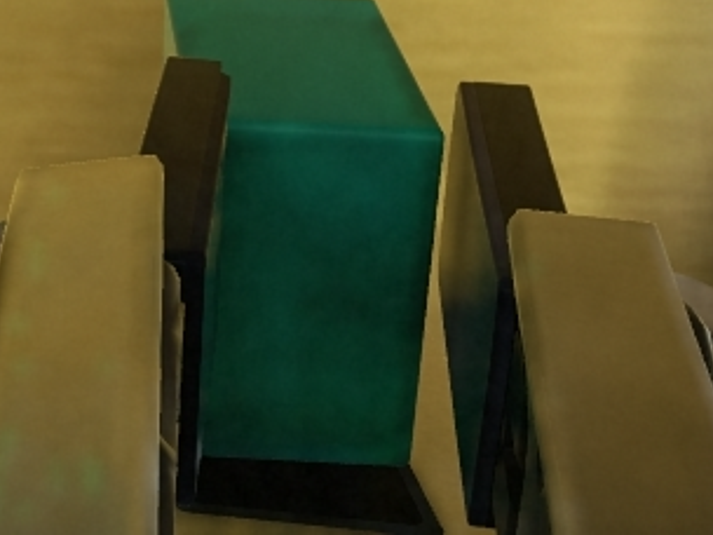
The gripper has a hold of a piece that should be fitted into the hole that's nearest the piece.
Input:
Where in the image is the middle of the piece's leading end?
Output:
(271, 364)
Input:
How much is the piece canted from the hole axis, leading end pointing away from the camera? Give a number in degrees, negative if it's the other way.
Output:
+14
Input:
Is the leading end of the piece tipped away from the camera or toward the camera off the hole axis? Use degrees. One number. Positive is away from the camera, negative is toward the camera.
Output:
+14
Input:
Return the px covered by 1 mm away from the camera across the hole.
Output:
4.1
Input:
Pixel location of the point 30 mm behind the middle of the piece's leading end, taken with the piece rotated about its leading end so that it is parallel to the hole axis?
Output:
(300, 74)
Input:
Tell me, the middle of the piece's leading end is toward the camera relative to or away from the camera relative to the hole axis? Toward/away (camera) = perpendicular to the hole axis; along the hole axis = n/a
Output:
toward
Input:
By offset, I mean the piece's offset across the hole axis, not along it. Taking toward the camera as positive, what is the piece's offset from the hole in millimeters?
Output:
6.0 mm
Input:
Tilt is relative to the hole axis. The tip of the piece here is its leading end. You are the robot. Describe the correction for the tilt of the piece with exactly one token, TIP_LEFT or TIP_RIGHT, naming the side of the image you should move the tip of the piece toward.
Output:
TIP_LEFT
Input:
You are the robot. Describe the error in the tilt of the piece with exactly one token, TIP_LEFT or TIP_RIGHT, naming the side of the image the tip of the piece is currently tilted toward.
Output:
TIP_RIGHT
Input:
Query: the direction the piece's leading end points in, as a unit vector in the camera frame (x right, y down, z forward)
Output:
[-0.03, 0.93, 0.36]
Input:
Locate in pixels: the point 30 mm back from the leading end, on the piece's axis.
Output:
(280, 96)
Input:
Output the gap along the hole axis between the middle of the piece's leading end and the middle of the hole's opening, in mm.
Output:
10.7 mm
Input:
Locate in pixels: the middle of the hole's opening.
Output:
(282, 440)
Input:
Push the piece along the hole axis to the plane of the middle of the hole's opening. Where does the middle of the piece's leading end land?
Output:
(261, 463)
